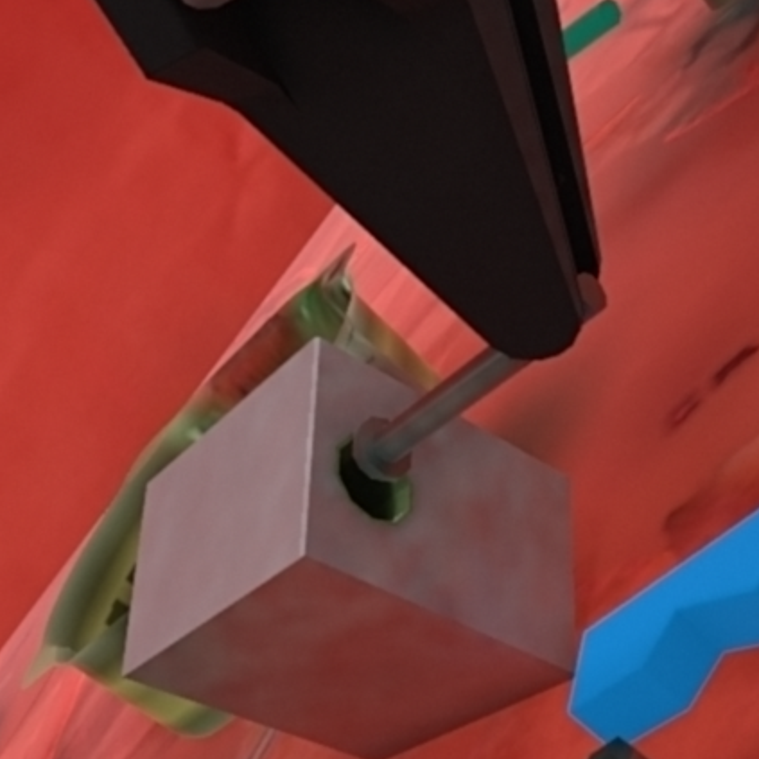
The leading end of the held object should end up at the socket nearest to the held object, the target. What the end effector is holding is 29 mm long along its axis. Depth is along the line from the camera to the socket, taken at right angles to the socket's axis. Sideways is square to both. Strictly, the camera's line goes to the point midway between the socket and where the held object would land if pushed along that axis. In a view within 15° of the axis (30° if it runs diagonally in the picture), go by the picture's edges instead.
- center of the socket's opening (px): (374, 479)
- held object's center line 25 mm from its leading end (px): (558, 317)
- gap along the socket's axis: 2 mm
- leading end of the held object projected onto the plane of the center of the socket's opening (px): (355, 469)
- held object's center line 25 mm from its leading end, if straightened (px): (564, 319)
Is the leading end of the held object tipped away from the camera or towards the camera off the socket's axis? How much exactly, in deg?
away, 1.4°
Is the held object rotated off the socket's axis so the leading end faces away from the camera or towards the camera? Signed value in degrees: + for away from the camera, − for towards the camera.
1.4
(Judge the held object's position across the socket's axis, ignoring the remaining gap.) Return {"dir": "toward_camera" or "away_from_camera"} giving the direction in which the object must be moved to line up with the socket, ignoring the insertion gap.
{"dir": "away_from_camera"}
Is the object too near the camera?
Yes
